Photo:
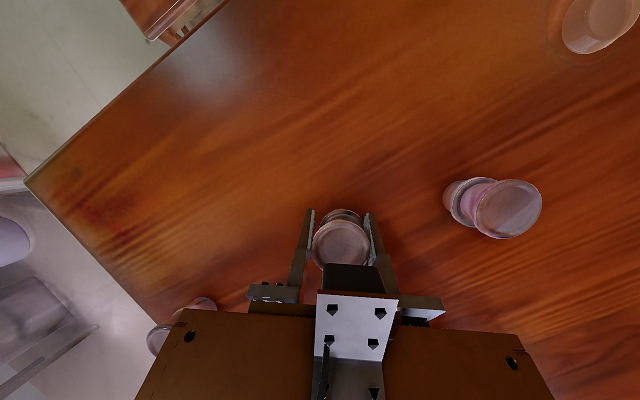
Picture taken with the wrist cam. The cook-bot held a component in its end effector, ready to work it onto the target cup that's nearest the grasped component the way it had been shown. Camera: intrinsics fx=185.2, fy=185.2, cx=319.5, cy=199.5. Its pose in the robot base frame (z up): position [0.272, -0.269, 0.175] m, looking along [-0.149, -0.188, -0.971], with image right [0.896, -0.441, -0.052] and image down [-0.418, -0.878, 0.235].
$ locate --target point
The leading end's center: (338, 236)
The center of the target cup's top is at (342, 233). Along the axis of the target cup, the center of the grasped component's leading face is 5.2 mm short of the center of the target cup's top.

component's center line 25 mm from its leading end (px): (340, 250)
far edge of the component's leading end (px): (340, 253)
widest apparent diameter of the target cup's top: 48 px
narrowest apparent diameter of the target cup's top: 44 px
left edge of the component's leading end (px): (320, 238)
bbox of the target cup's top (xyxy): [318, 210, 366, 255]
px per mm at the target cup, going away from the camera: 1.1
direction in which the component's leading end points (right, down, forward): [0.04, -0.18, 0.98]
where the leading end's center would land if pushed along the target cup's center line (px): (338, 233)
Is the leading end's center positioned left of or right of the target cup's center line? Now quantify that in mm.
left, 3 mm
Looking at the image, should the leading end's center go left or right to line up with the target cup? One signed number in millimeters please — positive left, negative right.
-3
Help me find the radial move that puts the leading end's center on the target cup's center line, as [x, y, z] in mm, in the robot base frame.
[3.2, -1.3, 0.0]
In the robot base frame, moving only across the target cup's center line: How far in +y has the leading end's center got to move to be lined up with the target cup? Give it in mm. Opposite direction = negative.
-1
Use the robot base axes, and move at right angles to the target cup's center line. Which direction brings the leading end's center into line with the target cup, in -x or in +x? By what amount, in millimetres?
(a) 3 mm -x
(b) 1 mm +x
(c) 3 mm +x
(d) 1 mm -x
c
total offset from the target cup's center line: 3 mm
